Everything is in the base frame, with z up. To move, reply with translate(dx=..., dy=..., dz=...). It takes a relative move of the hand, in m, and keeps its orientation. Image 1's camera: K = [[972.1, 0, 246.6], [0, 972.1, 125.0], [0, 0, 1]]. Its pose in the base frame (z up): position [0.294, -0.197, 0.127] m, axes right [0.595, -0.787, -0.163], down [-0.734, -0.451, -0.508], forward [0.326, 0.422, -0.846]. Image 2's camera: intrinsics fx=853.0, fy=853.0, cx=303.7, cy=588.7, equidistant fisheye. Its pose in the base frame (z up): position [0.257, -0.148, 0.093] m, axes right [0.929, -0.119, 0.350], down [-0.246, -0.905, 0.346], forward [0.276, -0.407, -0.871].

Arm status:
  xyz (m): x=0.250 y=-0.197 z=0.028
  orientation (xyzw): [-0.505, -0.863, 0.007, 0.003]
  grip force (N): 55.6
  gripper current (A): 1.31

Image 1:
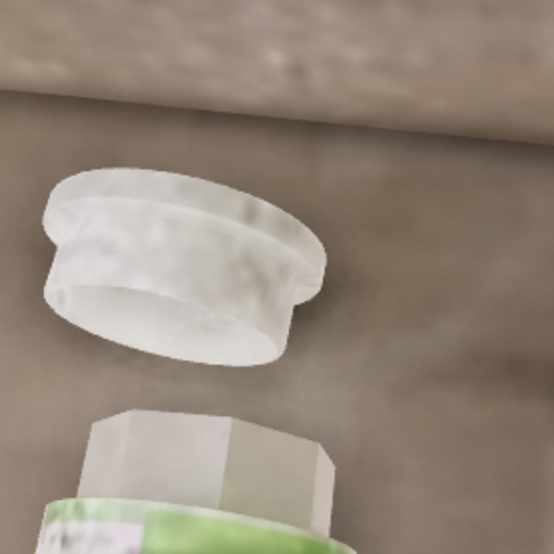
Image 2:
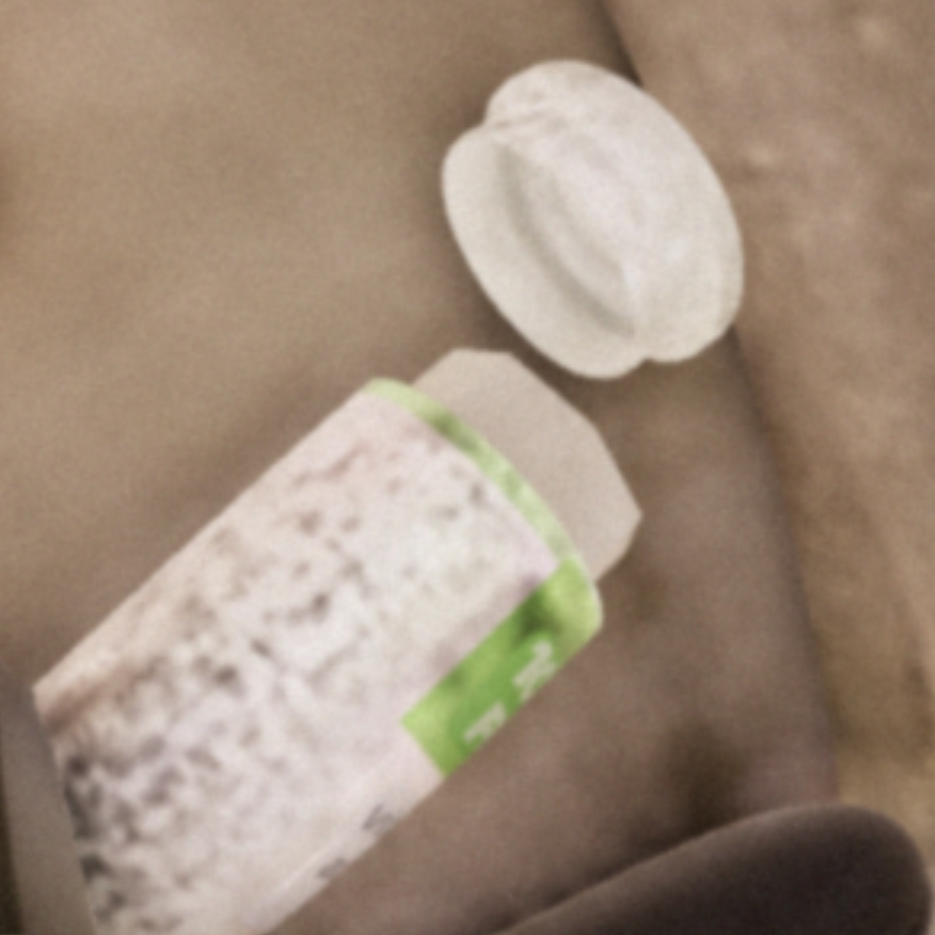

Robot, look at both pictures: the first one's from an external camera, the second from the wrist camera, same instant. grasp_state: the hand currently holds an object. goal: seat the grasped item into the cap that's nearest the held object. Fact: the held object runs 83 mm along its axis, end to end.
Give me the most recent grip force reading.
55.6 N
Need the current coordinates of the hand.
x=0.250 y=-0.197 z=0.028
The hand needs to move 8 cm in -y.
translate(dx=0.000, dy=-0.080, dz=0.000)
